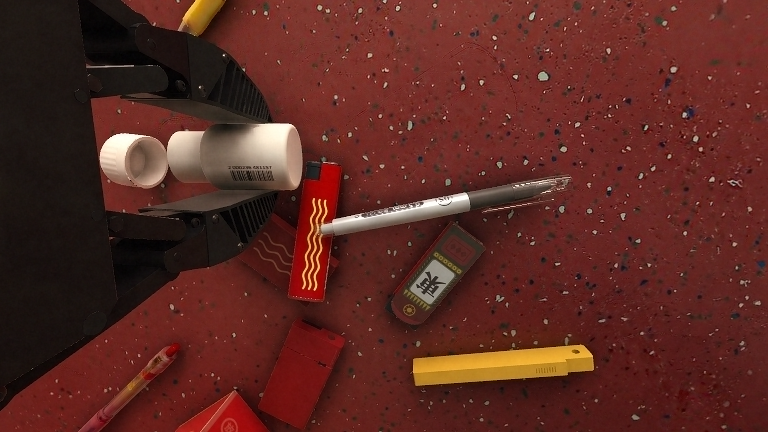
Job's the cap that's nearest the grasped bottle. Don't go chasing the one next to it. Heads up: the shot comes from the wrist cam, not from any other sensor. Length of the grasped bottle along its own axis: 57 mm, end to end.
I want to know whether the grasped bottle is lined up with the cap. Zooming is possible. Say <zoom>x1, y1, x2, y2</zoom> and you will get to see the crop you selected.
<zoom>0, 0, 360, 360</zoom>
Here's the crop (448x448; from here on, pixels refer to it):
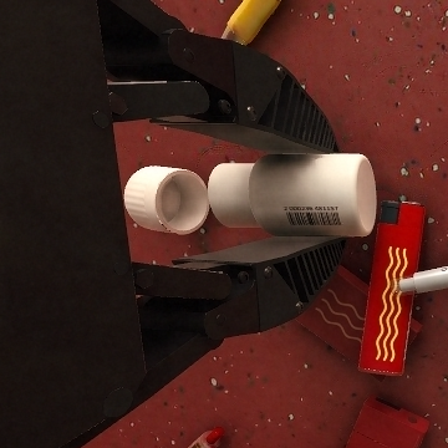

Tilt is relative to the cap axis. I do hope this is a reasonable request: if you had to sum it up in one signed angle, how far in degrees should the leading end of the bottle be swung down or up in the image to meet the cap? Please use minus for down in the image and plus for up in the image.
+8°

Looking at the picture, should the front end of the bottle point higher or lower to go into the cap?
higher

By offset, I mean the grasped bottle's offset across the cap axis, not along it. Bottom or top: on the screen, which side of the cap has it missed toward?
top

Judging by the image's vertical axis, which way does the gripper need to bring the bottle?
Down

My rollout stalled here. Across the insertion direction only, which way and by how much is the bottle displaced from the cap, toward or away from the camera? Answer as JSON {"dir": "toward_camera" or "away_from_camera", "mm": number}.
{"dir": "toward_camera", "mm": 16.2}

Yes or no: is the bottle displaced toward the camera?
Yes

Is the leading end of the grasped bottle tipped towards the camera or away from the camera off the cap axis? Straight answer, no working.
Towards
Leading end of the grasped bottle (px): (229, 195)
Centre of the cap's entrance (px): (184, 202)
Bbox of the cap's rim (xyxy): [158, 173, 207, 230]
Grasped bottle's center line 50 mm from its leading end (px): (349, 196)
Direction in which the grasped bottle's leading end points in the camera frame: [-1.00, 0.00, -0.01]
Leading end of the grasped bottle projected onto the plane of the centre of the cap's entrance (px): (153, 185)
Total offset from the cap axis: 17.1 mm
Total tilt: 10°
